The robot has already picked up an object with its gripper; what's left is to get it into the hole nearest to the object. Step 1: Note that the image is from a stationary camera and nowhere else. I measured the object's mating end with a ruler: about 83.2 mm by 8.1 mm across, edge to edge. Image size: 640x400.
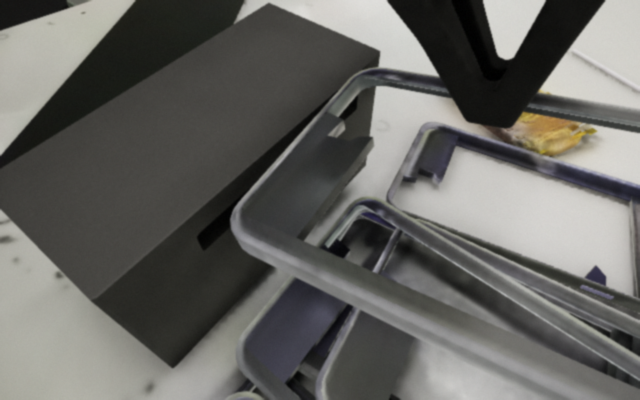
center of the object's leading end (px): (302, 141)
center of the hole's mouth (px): (289, 162)
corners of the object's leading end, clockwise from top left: (355, 69), (358, 88), (235, 230), (225, 213)
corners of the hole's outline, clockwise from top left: (195, 236), (358, 90), (356, 109), (203, 251)
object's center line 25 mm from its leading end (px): (368, 160)
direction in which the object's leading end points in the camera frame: [-0.82, -0.30, 0.49]
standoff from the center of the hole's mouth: 5.2 mm
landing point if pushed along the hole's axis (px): (290, 134)
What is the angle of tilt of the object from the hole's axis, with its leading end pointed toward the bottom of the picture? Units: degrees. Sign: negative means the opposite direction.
11
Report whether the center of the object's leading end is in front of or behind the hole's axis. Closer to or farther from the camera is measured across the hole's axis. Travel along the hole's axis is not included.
in front
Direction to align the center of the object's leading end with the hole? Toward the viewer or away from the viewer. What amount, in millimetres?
9.4 mm away
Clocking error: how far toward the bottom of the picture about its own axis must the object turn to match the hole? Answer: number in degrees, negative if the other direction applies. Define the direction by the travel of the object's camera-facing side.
-2
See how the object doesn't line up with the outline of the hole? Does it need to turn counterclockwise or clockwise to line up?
clockwise
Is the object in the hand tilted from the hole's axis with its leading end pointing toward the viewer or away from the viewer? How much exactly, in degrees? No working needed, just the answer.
7° away
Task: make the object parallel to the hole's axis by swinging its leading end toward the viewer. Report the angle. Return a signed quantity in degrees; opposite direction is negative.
7
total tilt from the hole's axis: 13°
